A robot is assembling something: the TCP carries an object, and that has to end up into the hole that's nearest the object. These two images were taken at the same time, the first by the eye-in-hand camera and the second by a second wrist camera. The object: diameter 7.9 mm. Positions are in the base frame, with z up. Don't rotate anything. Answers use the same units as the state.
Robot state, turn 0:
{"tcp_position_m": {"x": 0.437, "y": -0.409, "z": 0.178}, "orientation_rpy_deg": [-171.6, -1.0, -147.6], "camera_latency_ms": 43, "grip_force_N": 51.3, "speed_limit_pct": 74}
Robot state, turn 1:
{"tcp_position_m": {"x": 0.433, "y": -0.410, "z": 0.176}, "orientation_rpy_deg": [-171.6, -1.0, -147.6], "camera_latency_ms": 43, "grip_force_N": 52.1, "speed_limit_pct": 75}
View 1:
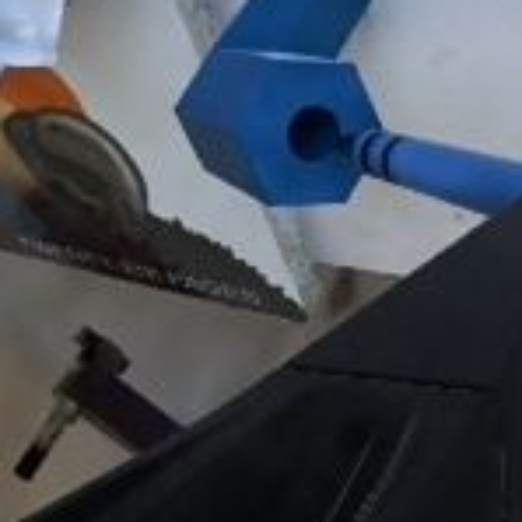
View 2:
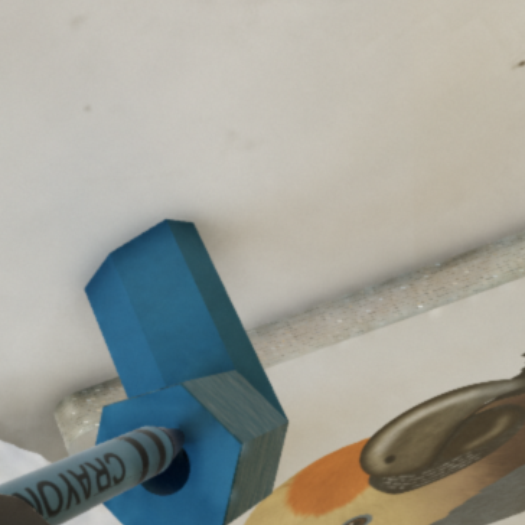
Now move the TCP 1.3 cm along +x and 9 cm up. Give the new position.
{"x": 0.446, "y": -0.410, "z": 0.266}

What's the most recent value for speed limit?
75%
